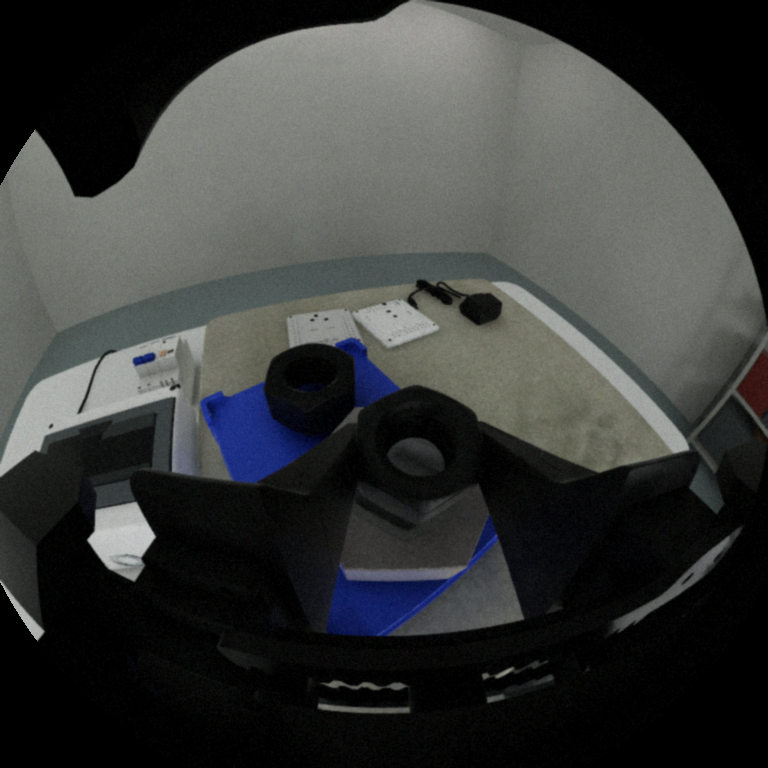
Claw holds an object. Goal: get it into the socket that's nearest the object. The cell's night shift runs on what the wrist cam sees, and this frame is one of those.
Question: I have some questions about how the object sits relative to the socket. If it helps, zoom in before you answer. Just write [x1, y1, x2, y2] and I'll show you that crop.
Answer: [260, 380, 500, 620]
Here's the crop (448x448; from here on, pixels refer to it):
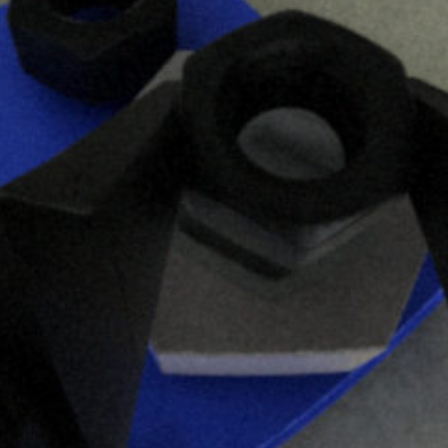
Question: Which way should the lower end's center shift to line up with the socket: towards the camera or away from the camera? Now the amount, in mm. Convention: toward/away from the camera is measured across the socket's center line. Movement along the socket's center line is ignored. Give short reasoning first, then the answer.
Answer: Lower end at (287, 163), socket at (268, 184)
Gap along the axis ≈ 18.9 mm
Pushed straight in, it lands at (274, 201)
Its miss has a component of 15.5 px towards the camera
Scale that way ≈ 3.57 px/mm
Offset = 15.5 / 3.57 = 4.3 mm
Answer: Away, 4.3 mm
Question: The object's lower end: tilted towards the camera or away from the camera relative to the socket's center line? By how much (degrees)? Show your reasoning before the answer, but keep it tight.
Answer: Lower end at (287, 163)
20 mm back along its center line: (297, 127)
If it were straight, that would be at (303, 110)
The difference has a component of 16.5 px towards the camera
At about 4.38 px/mm, that's 16.5 / 4.38 = 3.8 mm
Its rear end leans asin(3.8 / 20) = 11° that way, so its lower end points away from the camera
Answer: Away, 11°
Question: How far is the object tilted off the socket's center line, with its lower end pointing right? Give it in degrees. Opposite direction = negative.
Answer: 1
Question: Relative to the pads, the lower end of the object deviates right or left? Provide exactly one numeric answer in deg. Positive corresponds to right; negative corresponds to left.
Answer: 0
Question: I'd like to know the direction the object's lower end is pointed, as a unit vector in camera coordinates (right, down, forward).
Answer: [0.00, 0.58, 0.81]
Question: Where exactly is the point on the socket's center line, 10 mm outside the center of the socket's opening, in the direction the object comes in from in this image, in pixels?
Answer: (274, 164)
